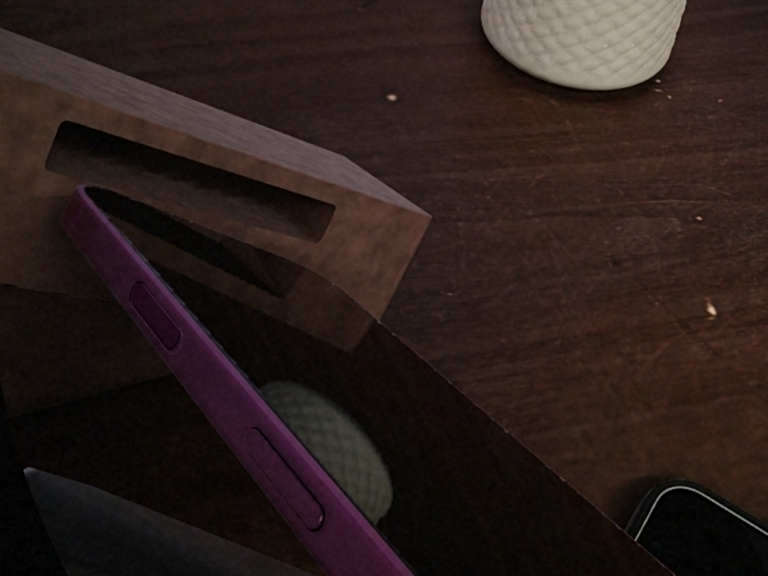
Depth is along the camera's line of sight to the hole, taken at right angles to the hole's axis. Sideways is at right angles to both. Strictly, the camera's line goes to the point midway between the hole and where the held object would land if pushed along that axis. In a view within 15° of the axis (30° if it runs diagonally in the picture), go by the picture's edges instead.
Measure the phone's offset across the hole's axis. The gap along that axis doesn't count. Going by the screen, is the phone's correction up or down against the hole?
The correction is up on the screen.
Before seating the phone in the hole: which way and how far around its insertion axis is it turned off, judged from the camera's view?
clockwise 6°
